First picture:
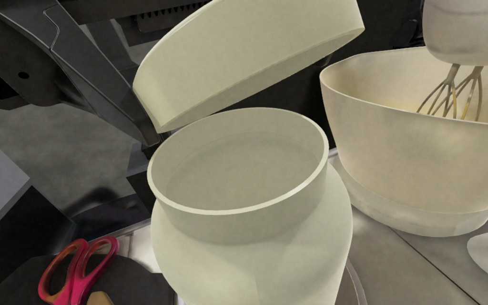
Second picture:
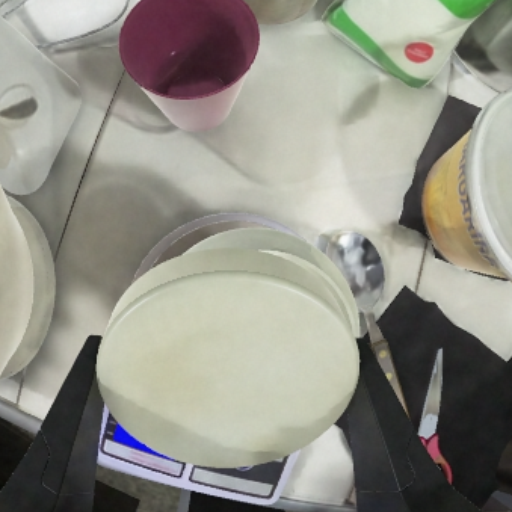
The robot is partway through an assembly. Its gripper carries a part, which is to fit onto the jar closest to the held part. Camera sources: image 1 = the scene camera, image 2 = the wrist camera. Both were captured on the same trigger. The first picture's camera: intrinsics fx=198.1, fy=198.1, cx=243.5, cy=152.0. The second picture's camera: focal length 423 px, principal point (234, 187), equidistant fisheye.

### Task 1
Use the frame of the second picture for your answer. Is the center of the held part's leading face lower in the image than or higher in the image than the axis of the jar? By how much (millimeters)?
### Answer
0 mm
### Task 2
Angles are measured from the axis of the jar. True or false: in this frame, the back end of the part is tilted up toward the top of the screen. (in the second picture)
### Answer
False
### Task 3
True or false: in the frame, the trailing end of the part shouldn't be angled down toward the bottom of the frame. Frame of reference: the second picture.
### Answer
True
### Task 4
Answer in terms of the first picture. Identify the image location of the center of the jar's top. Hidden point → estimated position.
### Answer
(235, 142)
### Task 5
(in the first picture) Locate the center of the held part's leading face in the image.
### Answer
(252, 89)
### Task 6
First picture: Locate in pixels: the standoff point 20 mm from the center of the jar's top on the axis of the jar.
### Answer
(225, 95)
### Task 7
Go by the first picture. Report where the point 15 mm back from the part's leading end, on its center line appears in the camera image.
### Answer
(235, 52)
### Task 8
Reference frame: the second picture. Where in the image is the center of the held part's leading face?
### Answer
(227, 359)
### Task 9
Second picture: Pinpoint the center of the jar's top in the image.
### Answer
(262, 348)
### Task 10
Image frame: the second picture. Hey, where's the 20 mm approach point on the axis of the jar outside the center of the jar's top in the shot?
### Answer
(268, 358)
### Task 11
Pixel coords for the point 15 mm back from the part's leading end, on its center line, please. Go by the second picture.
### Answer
(229, 390)
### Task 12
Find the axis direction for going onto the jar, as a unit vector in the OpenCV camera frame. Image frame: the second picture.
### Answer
[-0.03, 0.21, 0.98]
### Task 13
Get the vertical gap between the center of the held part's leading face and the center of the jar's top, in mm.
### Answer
18 mm
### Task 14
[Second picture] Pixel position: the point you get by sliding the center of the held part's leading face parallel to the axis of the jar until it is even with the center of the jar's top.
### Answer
(227, 349)
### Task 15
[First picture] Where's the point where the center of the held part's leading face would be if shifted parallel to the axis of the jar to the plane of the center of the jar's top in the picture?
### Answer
(257, 130)
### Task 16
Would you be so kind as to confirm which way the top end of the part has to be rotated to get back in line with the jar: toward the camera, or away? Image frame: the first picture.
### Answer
Toward
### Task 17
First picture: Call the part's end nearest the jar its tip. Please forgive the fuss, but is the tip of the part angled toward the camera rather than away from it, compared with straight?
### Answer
Yes
